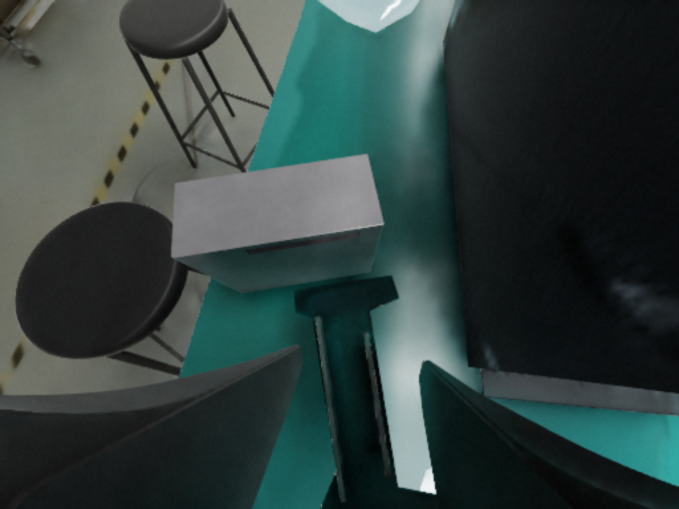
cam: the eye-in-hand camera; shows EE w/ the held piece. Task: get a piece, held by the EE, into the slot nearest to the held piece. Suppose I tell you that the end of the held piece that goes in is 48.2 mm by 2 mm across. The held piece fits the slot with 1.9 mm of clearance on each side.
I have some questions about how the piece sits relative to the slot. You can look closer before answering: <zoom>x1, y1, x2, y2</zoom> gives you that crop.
<zoom>140, 139, 510, 509</zoom>
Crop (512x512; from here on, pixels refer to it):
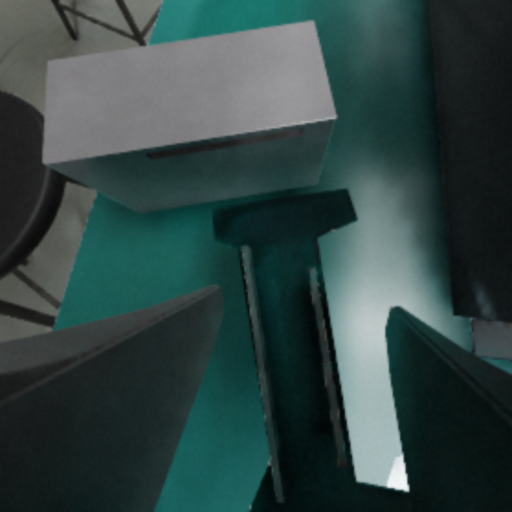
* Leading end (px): [279, 197]
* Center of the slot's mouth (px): [226, 144]
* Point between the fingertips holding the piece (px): [299, 306]
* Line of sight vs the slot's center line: 67°
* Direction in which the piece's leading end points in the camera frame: [-0.15, -0.89, 0.43]
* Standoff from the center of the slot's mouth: 17.7 mm
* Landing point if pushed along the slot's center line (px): [271, 150]
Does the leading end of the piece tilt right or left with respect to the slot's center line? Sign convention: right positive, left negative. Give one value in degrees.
1
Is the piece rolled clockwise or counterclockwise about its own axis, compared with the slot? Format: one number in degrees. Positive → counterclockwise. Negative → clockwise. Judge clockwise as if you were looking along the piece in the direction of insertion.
2
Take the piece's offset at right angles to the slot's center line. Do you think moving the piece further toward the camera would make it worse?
No
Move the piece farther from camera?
No
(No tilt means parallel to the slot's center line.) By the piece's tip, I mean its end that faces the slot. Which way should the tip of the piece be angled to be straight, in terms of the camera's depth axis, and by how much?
Toward the camera, 6°
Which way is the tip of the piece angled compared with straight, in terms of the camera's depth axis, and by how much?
Away from the camera, 6°
